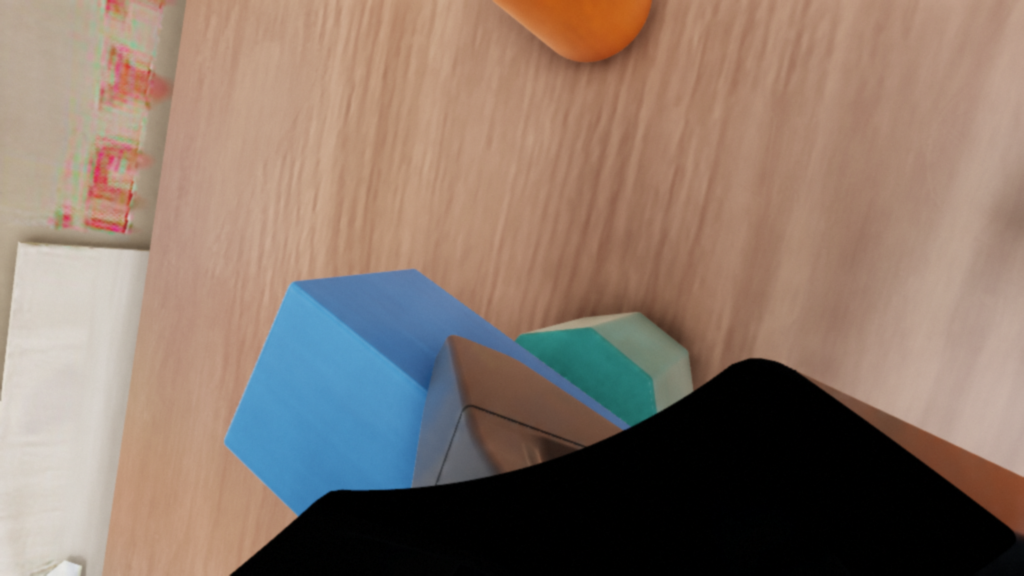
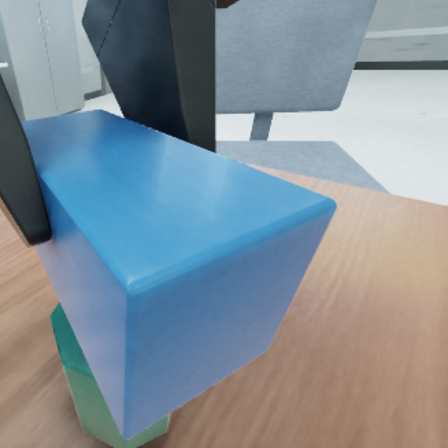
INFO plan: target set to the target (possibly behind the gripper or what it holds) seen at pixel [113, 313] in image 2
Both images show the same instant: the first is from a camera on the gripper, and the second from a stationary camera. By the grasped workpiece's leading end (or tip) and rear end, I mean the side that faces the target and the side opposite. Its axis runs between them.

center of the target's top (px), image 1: (565, 422)
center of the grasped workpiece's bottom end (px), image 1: (512, 437)
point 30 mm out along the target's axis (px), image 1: (498, 466)
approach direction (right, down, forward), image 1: [0.40, -0.04, 0.92]
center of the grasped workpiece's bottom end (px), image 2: (109, 266)
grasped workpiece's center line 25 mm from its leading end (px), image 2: (107, 169)
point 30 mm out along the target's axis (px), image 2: (104, 229)
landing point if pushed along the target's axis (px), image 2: (115, 322)
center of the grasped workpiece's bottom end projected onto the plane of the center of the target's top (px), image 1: (556, 410)

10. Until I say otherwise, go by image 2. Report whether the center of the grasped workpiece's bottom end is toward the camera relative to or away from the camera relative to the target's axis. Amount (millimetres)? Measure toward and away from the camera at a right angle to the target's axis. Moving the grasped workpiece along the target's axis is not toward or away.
toward, 3 mm

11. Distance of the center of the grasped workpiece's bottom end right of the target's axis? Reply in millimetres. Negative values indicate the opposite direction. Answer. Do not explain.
0

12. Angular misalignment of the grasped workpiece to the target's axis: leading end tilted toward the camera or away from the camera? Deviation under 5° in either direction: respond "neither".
neither

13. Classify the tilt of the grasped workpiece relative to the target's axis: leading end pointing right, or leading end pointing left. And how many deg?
left, 4°

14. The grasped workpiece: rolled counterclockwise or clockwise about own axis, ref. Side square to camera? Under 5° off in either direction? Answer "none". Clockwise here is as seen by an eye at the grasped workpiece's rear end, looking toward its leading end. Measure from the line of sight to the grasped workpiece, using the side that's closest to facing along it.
counterclockwise

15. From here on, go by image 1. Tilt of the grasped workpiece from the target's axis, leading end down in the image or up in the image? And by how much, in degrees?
up, 3°

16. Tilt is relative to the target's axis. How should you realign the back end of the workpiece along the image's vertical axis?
Tilt it up
